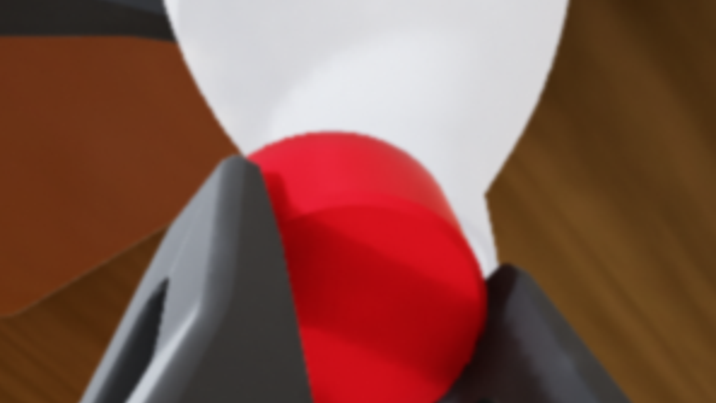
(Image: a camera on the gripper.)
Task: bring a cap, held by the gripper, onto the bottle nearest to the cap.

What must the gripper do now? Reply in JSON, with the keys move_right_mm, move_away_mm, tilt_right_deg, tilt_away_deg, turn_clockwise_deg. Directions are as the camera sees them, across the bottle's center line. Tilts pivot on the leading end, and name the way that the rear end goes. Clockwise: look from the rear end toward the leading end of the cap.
{"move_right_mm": 8.8, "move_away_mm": 11.7, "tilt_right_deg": -8, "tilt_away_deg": 12, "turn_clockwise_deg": 0}
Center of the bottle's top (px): (398, 278)
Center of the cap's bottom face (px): (321, 254)
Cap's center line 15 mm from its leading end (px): (344, 326)
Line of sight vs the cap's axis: 31 degrees
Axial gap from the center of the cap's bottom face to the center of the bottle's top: 7 mm
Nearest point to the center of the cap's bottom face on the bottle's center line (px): (402, 320)
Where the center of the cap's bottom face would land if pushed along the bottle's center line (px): (319, 213)
